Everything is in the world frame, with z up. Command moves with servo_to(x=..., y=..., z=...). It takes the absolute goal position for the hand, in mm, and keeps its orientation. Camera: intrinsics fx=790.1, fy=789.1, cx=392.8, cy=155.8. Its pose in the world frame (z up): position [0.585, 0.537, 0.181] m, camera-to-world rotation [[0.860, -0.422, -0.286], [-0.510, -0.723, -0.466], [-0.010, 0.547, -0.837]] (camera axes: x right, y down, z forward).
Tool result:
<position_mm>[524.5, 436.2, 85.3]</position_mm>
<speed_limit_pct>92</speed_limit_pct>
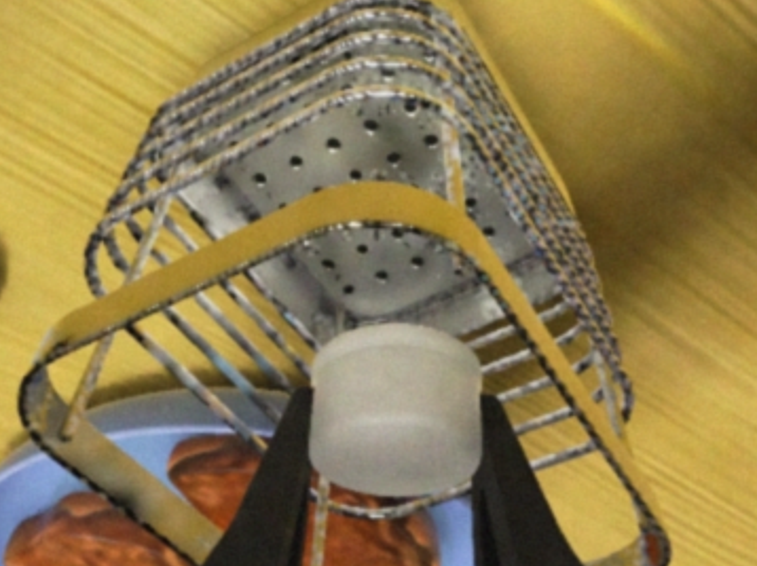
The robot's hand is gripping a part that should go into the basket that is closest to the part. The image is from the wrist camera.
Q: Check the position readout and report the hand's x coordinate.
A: 524.5

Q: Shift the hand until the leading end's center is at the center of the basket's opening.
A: servo_to(x=520.3, y=437.3, z=79.1)

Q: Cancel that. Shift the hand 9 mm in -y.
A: servo_to(x=524.5, y=427.2, z=85.3)
